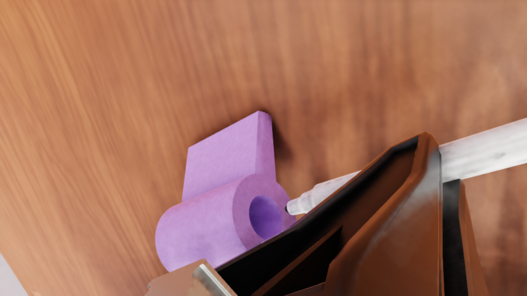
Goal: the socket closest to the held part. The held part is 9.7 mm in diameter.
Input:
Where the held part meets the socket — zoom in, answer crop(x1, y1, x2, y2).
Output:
crop(210, 166, 340, 296)
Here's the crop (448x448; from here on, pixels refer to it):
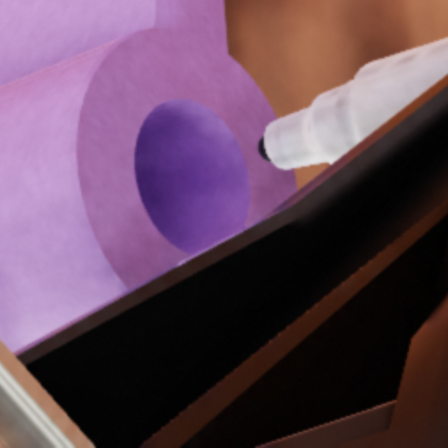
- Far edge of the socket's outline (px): (244, 160)
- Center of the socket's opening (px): (193, 176)

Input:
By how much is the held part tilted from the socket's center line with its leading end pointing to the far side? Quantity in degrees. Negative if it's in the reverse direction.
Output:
0

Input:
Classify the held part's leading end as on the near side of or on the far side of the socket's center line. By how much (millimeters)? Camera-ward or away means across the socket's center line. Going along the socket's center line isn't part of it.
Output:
5 mm to the far side

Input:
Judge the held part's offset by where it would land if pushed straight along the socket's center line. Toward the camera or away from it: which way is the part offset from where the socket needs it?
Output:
Away
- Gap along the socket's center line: 5 mm
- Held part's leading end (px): (262, 150)
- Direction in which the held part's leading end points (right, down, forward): [-0.69, 0.29, 0.66]

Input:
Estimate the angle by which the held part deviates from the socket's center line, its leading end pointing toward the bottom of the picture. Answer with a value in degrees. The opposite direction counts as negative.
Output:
-1
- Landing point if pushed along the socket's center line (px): (227, 161)
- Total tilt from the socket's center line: 1°
